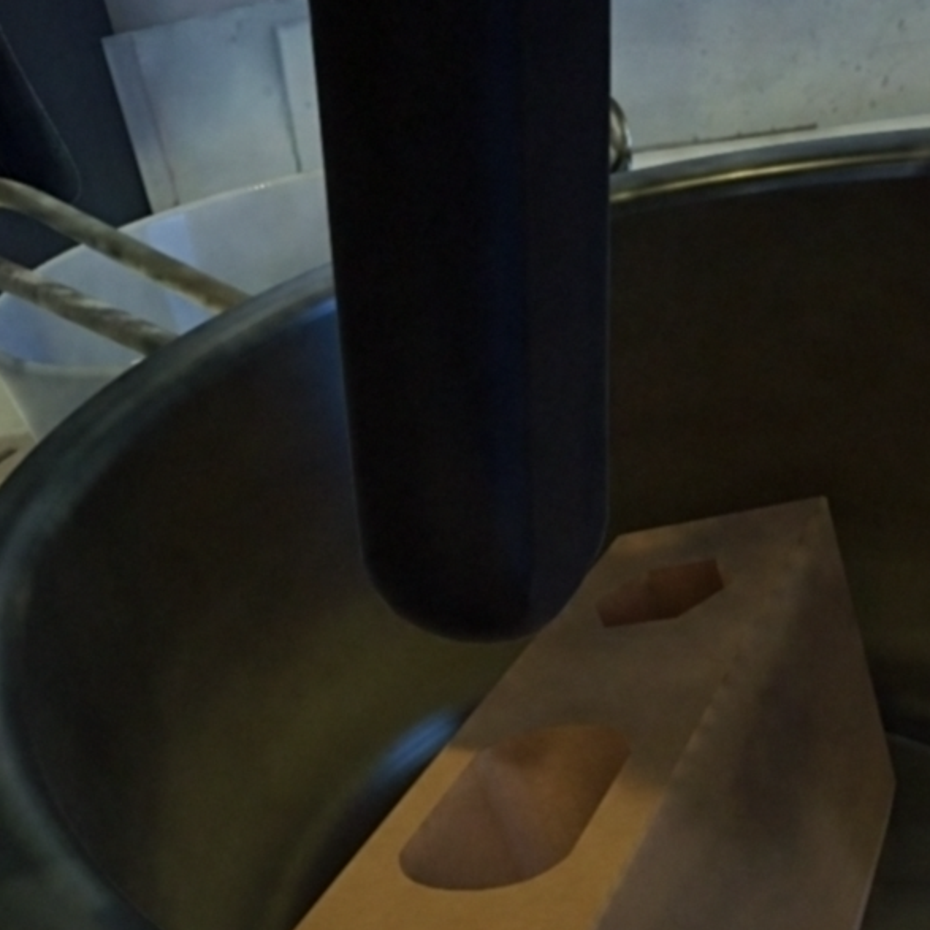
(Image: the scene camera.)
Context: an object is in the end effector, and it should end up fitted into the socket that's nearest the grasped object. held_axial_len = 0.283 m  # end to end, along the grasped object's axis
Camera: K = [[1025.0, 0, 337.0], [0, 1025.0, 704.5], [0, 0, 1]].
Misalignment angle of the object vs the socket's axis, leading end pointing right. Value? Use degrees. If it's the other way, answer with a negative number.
-16

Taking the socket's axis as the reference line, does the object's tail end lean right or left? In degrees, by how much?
Right, 16 degrees

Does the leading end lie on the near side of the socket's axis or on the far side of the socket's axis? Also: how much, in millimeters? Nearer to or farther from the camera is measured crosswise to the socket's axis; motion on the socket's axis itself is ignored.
Far side, 8.7 mm

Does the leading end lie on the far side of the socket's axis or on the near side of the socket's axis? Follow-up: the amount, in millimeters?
Far side, 8.7 mm

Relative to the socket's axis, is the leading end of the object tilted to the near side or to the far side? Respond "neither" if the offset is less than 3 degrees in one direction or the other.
neither

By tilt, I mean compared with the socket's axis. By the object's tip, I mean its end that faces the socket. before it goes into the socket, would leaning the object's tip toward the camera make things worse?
no
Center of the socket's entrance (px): (515, 800)
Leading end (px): (492, 635)
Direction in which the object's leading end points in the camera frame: [0.12, 0.90, 0.41]
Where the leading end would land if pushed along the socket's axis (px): (538, 752)
